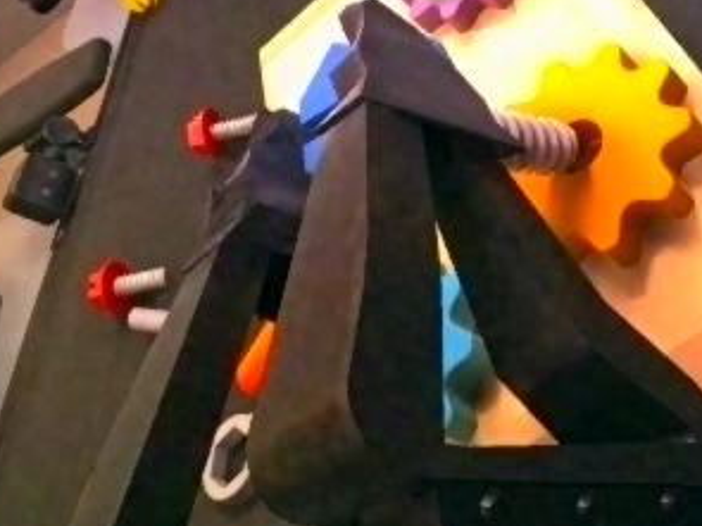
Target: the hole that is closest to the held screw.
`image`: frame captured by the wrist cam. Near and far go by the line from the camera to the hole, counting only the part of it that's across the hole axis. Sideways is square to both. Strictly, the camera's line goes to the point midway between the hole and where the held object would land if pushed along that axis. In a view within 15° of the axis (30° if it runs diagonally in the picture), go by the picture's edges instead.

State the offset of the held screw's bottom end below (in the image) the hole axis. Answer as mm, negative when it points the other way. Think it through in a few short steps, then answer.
Leading end at (560, 147), hole at (575, 146)
Gap along the axis ≈ 3.9 mm
Pushed straight in, it lands at (569, 155)
Its miss has a component of 10.8 px toward the bottom of the picture
Scale that way ≈ 4.54 px/mm
Offset = 10.8 / 4.54 = 2.4 mm
Answer: 2.4
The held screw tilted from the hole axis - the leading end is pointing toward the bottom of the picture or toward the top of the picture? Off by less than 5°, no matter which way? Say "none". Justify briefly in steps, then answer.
Leading end at (560, 147)
10 mm back along its center line: (529, 141)
If it were straight, that would be at (534, 125)
The difference has a component of 16.1 px toward the bottom of the picture
At about 4.75 px/mm, that's 16.1 / 4.75 = 3.4 mm
Its tail end leans asin(3.4 / 10) = 20° that way, so its leading end points toward the top of the picture
Answer: up
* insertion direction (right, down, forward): [0.63, 0.52, 0.58]
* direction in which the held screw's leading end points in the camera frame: [0.75, 0.17, 0.64]
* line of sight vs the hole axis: 44°
